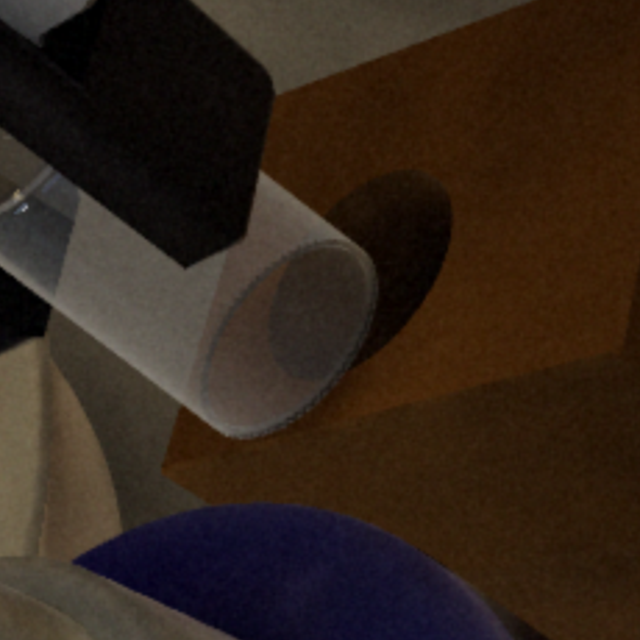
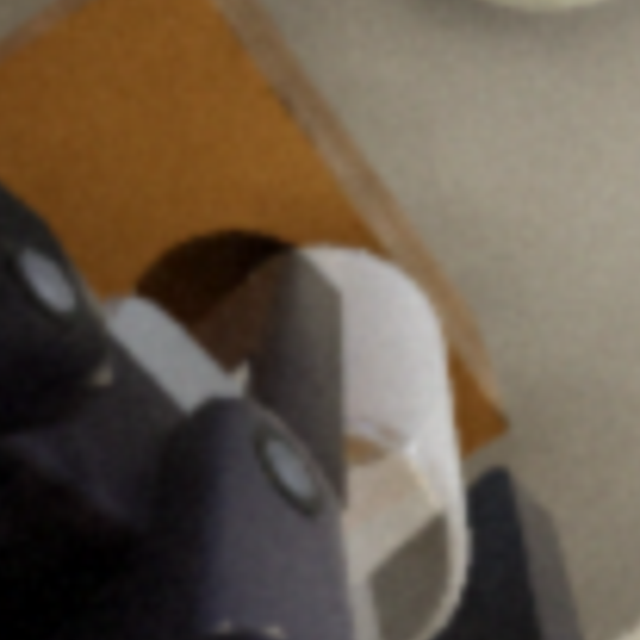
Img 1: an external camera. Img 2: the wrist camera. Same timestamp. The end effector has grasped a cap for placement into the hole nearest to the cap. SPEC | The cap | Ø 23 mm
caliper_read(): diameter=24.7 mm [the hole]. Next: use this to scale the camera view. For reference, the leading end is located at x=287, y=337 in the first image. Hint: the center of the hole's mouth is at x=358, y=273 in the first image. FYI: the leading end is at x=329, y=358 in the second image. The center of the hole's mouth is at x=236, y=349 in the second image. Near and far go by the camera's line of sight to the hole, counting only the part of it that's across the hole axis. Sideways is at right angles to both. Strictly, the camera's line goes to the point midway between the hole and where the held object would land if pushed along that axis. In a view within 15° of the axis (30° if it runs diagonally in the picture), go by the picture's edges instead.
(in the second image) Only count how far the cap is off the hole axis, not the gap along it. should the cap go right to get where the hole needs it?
no
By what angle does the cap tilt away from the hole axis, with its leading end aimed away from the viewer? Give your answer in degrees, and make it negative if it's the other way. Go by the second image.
+1
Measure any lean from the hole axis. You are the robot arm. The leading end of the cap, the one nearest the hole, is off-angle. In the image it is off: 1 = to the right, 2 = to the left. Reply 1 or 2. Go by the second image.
1
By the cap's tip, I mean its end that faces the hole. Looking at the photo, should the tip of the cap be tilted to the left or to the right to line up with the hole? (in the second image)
To the left.
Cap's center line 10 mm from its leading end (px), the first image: x=218, y=284
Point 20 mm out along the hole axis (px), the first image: x=216, y=165
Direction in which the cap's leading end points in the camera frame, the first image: [0.55, 0.50, 0.67]
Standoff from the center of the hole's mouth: 2.2 mm
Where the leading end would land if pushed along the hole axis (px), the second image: x=328, y=349
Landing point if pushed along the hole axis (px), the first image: x=303, y=348
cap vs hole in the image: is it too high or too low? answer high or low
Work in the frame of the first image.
low
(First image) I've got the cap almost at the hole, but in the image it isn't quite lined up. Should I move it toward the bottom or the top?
top
